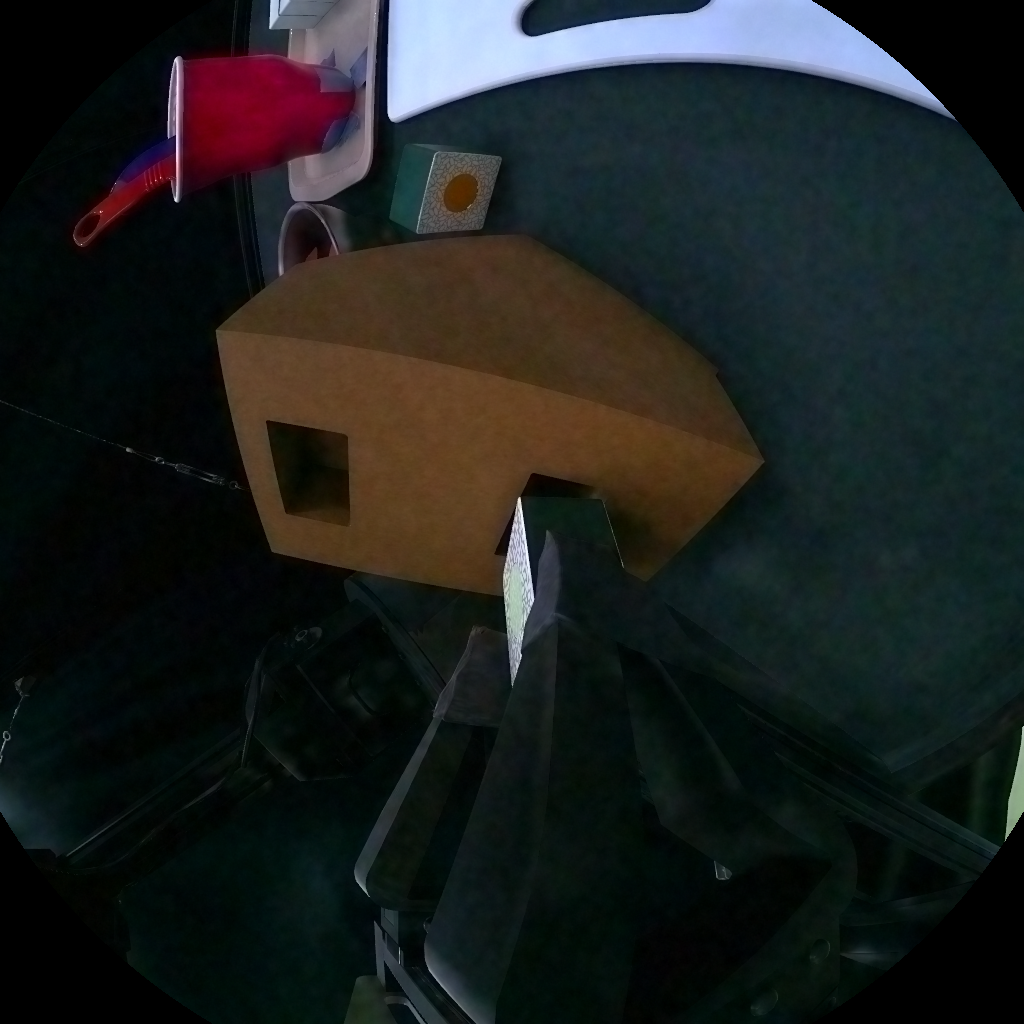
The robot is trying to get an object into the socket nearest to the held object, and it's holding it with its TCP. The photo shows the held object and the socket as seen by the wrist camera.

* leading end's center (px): (547, 540)
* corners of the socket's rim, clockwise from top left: (531, 472), (613, 491), (559, 565), (493, 554)
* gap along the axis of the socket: 5.0 mm
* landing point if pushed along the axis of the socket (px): (546, 525)
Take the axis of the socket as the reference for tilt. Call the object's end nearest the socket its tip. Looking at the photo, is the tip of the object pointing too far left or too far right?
It's pointing too far left.
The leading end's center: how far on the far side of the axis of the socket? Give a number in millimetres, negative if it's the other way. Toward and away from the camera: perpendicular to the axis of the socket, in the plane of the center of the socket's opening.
-0.1
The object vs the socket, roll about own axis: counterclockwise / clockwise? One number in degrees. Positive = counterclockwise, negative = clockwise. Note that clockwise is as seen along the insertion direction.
9
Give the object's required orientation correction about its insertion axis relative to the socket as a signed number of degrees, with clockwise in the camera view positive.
9°
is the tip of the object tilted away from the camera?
yes
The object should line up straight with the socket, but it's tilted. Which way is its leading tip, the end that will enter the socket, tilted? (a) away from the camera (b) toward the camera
a
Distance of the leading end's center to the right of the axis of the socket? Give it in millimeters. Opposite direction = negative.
-0.2
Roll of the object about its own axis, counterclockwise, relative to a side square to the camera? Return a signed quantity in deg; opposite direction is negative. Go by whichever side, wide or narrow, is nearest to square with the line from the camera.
-17
